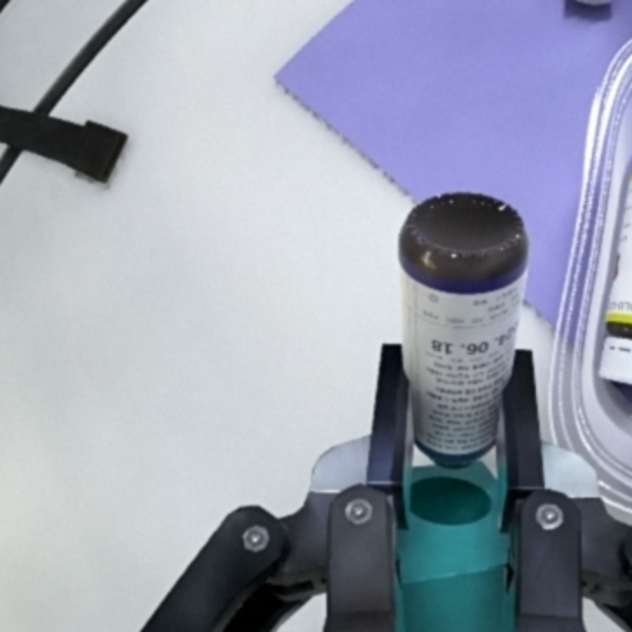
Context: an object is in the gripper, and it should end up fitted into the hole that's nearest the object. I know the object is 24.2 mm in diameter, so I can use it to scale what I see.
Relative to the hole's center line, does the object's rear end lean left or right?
Left

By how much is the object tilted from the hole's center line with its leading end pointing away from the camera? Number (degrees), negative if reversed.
29
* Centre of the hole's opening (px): (447, 499)
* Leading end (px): (453, 443)
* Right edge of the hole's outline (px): (491, 503)
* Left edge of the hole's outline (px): (403, 494)
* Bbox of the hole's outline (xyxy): [402, 476, 491, 525]
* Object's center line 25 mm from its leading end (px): (456, 384)
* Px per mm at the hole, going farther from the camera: 1.9
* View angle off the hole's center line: 57 degrees
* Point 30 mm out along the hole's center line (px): (457, 403)
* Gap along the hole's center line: 19.1 mm
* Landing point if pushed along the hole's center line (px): (447, 503)
